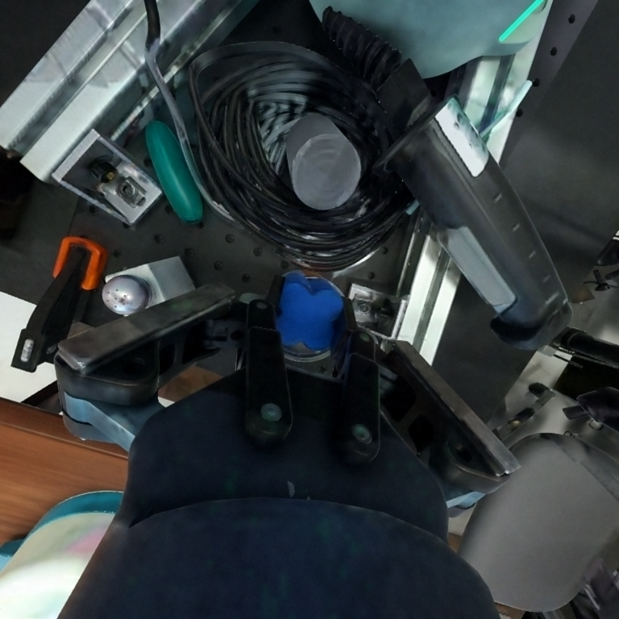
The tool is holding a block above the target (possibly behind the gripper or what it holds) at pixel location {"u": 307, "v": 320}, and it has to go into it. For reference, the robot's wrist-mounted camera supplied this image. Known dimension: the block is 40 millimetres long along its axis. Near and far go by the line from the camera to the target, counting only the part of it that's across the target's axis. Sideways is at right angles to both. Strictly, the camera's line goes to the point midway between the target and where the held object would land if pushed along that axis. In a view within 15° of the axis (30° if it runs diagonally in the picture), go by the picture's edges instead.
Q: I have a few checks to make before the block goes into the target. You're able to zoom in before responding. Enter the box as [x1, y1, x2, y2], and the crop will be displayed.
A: [140, 160, 380, 400]
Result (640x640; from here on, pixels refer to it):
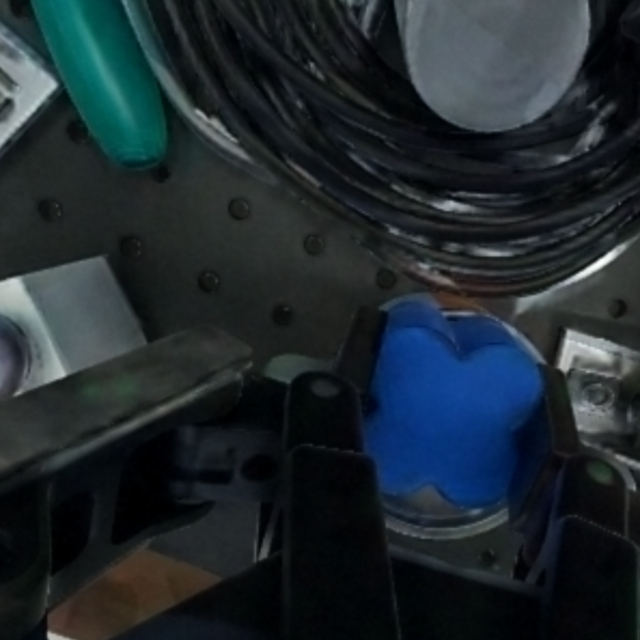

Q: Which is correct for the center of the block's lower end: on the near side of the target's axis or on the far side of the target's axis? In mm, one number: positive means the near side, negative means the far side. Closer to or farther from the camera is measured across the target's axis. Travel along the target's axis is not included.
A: +14.6

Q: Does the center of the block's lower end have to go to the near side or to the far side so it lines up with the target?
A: Far side

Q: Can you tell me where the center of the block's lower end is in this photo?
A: (437, 376)

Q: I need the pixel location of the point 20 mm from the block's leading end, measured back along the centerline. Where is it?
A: (441, 396)

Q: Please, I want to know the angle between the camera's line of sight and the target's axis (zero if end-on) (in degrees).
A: 18

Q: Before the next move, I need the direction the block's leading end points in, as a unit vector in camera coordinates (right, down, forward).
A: [-0.06, -0.26, 0.96]

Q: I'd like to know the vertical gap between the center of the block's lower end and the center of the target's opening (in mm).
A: 2.1

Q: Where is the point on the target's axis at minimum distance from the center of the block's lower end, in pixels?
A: (447, 430)

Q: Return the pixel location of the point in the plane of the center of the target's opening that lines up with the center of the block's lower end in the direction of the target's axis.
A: (436, 375)
